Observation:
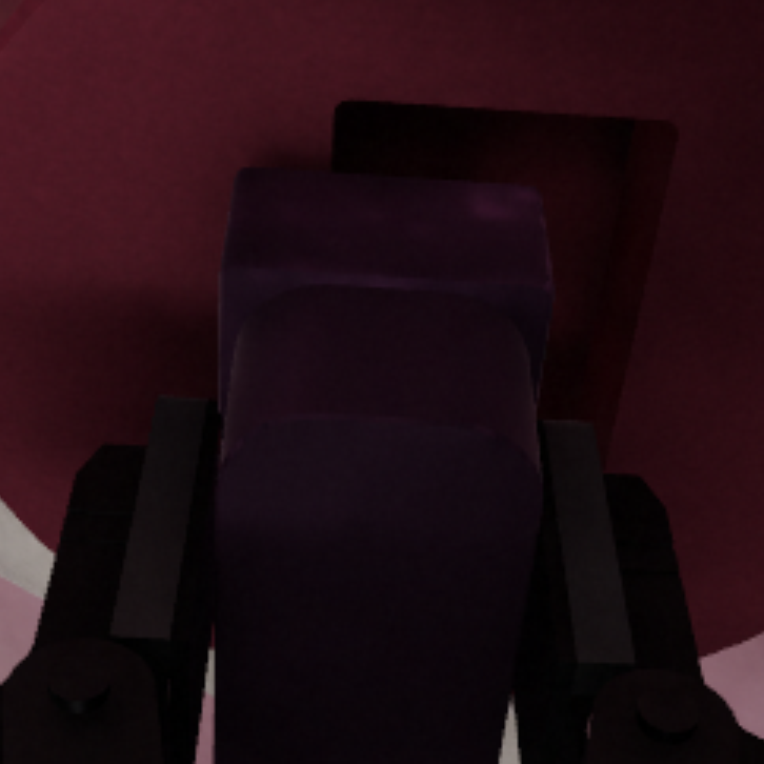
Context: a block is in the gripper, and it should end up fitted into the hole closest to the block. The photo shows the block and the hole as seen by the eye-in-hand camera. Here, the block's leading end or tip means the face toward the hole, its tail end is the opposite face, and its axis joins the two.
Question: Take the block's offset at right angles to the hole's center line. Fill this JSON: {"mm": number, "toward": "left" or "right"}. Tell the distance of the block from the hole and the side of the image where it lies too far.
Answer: {"mm": 11.9, "toward": "left"}

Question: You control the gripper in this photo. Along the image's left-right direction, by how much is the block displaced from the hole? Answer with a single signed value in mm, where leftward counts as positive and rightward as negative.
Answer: +11.9 mm

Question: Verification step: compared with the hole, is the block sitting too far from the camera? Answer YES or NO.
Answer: YES

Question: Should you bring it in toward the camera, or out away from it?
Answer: In toward the camera

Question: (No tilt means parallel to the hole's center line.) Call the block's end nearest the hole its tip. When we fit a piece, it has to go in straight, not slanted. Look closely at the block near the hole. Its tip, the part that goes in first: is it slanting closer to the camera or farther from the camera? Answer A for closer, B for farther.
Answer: B

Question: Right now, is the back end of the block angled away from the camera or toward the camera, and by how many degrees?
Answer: Toward the camera, 6 degrees
